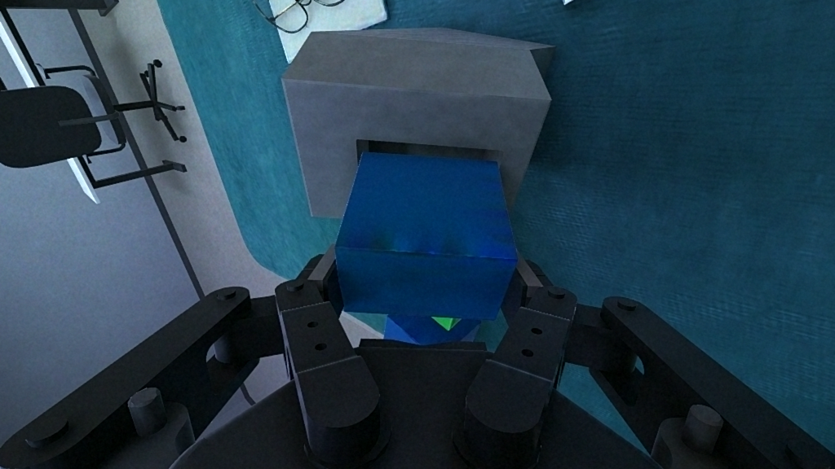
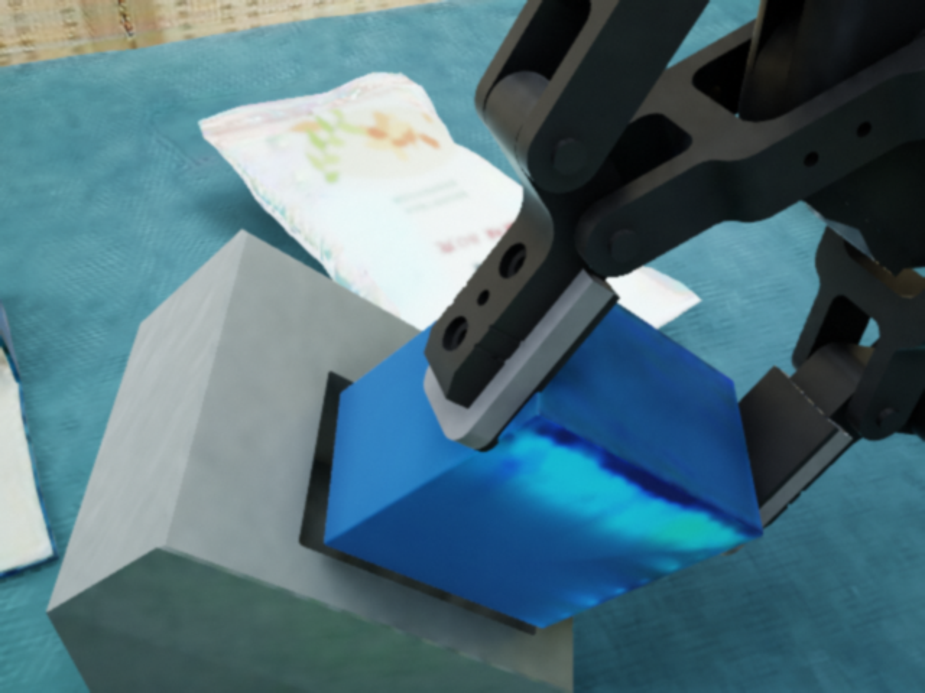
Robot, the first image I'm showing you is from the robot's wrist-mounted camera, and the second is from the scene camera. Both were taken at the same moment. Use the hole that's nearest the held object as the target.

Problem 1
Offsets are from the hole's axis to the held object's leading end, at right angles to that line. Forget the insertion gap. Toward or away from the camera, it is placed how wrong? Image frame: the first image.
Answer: Too far away from the camera
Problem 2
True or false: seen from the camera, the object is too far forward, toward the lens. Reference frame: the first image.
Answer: False
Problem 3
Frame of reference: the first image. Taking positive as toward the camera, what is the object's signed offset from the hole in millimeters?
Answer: -2.6 mm
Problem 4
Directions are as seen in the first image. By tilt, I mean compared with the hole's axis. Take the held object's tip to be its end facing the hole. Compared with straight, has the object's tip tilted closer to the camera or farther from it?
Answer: Farther from the camera.
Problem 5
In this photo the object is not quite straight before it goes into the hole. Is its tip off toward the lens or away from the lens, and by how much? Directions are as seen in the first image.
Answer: Away from the lens, 4.1°
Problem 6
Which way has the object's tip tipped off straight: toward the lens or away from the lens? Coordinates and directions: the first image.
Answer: Away from the lens, by 4.1°.
